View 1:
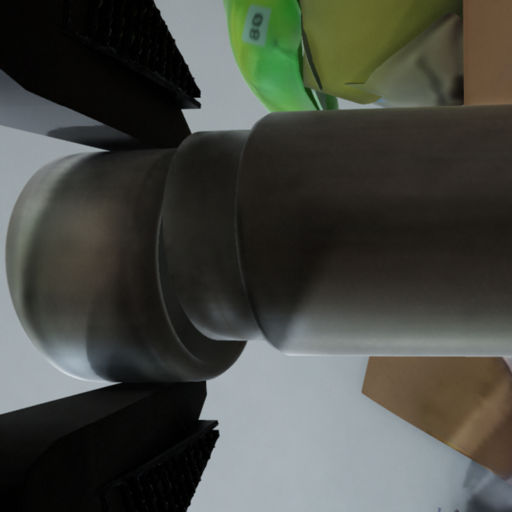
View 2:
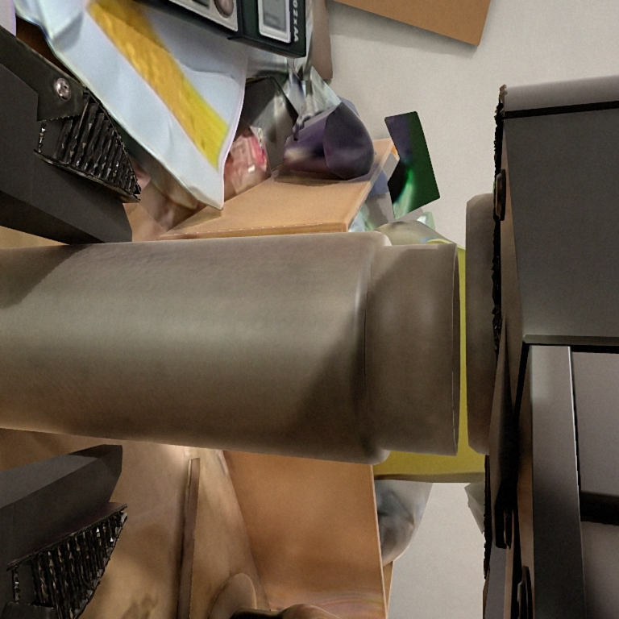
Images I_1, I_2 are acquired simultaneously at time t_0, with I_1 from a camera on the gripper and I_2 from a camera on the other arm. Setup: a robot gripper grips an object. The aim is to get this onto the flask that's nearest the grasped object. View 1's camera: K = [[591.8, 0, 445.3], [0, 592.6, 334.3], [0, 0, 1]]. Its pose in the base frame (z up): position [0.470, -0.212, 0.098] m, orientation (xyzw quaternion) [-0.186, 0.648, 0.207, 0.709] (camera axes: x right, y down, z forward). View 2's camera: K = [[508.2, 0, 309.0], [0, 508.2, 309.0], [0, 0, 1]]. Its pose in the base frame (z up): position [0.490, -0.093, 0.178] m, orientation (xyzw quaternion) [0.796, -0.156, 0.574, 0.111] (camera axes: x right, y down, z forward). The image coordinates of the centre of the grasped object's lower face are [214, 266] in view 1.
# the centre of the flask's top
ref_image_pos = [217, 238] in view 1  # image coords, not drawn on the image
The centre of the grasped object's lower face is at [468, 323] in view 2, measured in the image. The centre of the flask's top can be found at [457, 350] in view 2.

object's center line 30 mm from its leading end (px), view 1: [110, 268]
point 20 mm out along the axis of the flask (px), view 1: [146, 240]
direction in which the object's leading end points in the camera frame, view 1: [1.00, -0.01, -0.10]
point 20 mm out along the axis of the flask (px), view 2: [543, 352]
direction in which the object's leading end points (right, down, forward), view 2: [-0.95, 0.01, 0.32]
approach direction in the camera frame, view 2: [-0.95, 0.00, 0.32]
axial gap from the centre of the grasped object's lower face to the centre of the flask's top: 2.8 mm
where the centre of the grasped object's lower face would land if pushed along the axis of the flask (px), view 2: [456, 323]
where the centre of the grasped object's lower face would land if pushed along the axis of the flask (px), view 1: [224, 266]

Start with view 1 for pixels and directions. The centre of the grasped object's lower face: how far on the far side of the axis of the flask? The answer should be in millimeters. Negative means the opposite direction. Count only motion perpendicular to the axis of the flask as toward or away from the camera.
+2.6

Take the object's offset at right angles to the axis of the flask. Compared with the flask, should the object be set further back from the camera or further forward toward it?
Further forward

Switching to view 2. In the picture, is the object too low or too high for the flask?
It's too high in the picture.

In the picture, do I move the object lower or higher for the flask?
Move it lower in the picture.
